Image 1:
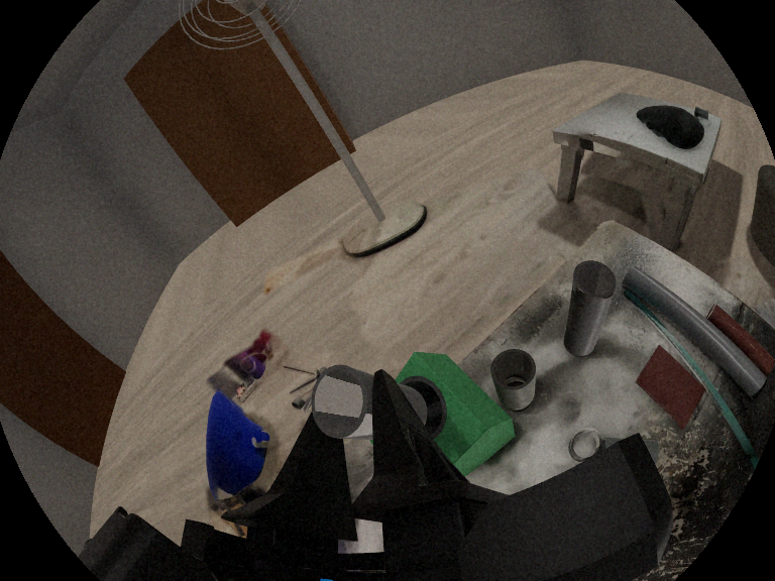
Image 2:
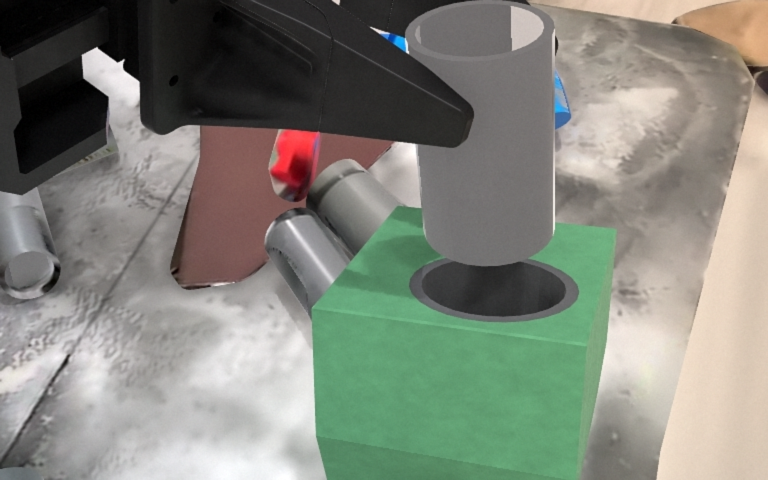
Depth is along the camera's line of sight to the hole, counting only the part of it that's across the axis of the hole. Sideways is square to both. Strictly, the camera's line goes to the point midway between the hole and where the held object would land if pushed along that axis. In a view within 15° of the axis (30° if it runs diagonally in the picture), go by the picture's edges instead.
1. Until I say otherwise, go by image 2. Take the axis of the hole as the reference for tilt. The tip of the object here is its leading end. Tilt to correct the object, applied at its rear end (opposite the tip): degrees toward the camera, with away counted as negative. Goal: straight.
-15°
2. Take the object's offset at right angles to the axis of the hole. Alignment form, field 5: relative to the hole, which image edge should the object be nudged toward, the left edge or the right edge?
Right edge
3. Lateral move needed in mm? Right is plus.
1.9 mm
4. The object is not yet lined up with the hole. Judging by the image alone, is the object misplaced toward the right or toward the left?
Toward the left
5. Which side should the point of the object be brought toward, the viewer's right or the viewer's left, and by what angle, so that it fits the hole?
The viewer's left, 4°
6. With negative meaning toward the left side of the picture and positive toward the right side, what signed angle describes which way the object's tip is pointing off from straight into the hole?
+4°
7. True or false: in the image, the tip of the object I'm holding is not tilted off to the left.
True
